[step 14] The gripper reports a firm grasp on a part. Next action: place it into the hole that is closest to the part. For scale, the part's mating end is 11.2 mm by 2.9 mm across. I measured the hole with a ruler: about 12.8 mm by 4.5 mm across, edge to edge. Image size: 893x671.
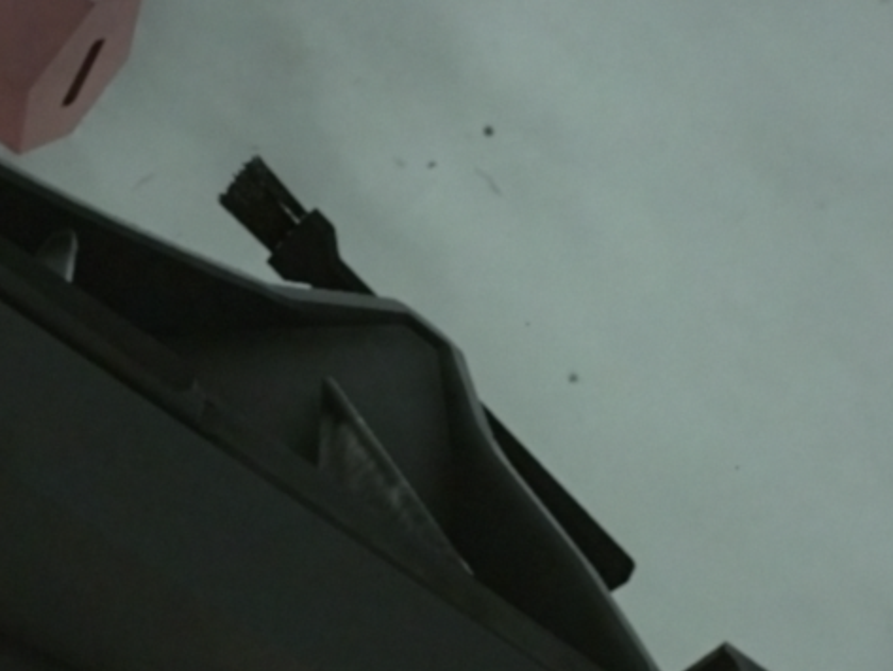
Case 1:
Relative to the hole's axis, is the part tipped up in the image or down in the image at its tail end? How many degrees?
11° down
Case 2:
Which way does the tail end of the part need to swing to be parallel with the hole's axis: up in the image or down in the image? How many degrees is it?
11° up
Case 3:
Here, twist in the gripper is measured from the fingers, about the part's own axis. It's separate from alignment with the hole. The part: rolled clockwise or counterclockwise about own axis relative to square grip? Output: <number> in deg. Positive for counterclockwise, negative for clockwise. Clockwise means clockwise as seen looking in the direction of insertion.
+15
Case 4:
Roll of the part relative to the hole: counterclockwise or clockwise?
counterclockwise
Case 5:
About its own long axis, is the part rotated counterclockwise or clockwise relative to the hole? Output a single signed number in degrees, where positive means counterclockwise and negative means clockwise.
+15
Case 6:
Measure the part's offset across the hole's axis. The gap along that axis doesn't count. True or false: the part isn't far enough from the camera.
False
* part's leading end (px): [233, 175]
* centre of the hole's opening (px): [82, 73]
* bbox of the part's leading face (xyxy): [213, 150, 254, 197]
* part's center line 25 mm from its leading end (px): [346, 294]
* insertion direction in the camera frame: [-0.81, -0.54, 0.20]
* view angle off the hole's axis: 71°
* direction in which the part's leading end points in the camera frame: [-0.69, -0.70, 0.21]
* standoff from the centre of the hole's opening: 27.9 mm
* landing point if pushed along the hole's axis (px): [91, 76]
